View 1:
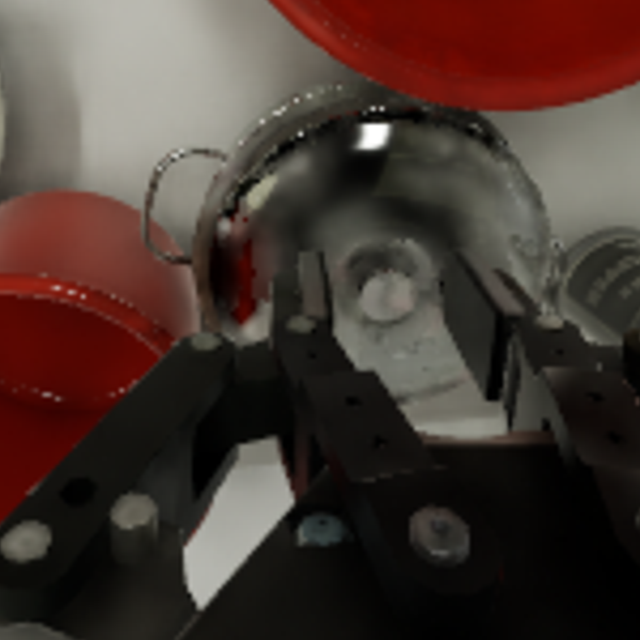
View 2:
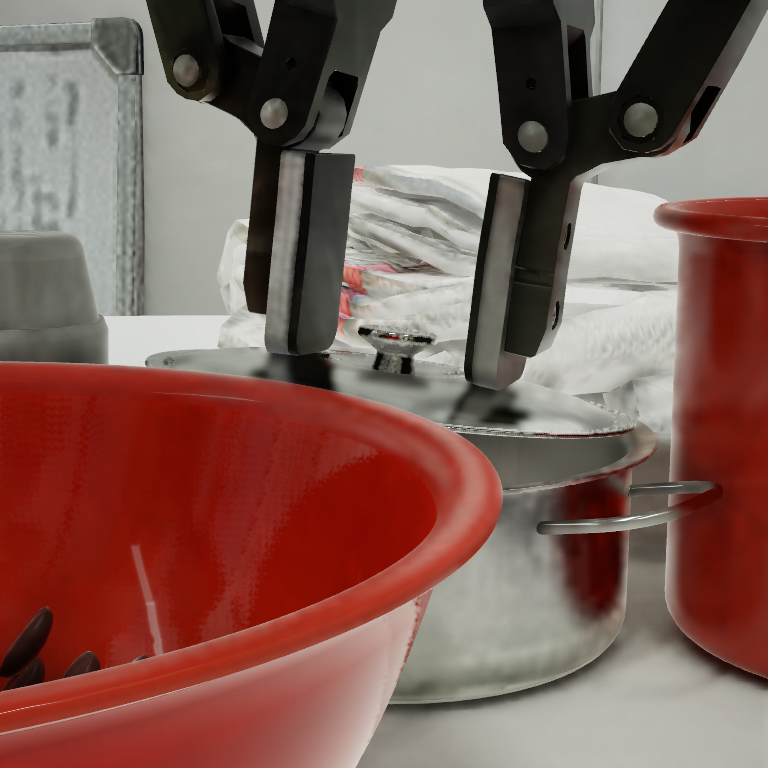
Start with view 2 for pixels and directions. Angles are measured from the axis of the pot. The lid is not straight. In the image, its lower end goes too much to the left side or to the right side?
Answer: left

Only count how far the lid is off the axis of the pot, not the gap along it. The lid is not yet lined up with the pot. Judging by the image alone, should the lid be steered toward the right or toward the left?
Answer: Toward the right

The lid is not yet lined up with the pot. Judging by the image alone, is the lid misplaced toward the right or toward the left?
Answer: Toward the left

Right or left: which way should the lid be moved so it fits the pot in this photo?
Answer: right

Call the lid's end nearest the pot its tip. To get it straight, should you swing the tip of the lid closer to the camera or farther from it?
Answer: farther

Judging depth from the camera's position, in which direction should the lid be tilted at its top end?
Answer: Toward the camera's position

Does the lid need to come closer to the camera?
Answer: Yes.

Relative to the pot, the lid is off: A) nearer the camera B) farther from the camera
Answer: B
